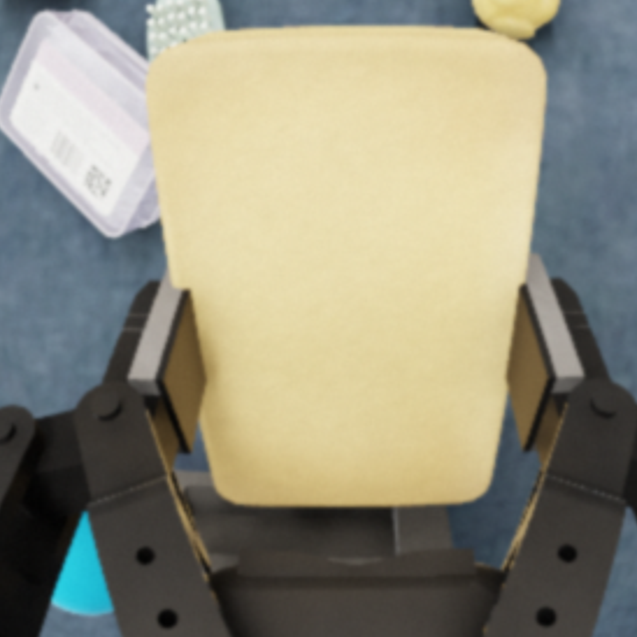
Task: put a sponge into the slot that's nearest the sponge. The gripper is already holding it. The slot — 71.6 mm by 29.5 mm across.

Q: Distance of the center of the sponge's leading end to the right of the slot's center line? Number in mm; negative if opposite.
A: 21.5
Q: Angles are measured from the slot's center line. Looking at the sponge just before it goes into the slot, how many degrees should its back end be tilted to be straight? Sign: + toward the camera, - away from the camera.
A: -3°
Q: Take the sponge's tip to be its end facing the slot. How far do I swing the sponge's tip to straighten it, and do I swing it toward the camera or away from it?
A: 3°, toward the camera
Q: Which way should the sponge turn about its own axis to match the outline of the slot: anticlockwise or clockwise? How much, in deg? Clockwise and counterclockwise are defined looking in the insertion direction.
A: clockwise, 1°
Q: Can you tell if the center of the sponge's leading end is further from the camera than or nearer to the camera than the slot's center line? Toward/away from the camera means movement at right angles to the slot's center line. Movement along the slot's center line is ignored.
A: nearer
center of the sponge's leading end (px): [352, 470]
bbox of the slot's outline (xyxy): [164, 484, 399, 558]
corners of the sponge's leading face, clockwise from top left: [244, 436], [461, 434], [476, 504], [229, 507]
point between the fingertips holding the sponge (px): [355, 289]
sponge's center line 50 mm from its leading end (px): [349, 314]
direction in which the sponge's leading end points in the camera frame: [0.00, 0.88, 0.48]
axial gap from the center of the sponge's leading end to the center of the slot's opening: 30.3 mm
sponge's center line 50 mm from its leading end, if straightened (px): [348, 308]
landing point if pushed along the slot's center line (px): [354, 541]
